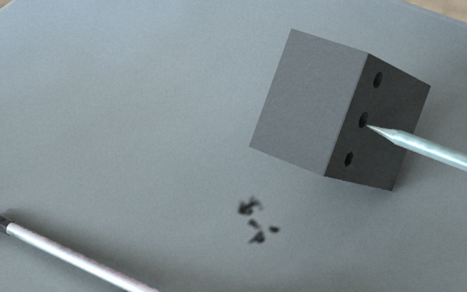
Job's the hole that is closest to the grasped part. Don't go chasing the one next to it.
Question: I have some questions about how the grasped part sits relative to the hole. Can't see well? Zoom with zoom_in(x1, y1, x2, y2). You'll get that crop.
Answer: zoom_in(330, 80, 440, 190)
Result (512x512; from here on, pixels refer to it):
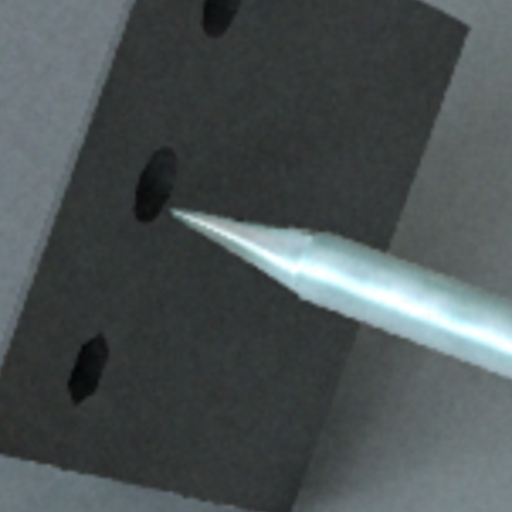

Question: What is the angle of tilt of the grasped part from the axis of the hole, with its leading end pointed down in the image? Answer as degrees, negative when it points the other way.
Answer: -1

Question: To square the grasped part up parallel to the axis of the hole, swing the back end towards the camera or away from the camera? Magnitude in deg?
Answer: 5 degrees away

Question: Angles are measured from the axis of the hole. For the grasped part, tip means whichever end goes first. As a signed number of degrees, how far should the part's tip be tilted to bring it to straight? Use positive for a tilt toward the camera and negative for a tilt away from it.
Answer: +5°

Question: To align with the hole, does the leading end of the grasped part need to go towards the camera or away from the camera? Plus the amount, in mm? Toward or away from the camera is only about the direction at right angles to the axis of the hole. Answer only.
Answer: 0 mm
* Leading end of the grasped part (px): [186, 216]
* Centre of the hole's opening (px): [155, 184]
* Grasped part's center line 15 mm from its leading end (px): [341, 275]
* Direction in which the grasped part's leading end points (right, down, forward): [-0.75, -0.32, 0.58]
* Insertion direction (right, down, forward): [-0.80, -0.32, 0.51]
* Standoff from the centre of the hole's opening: 3 mm
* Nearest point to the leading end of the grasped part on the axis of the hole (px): [191, 197]
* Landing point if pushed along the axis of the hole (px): [150, 203]
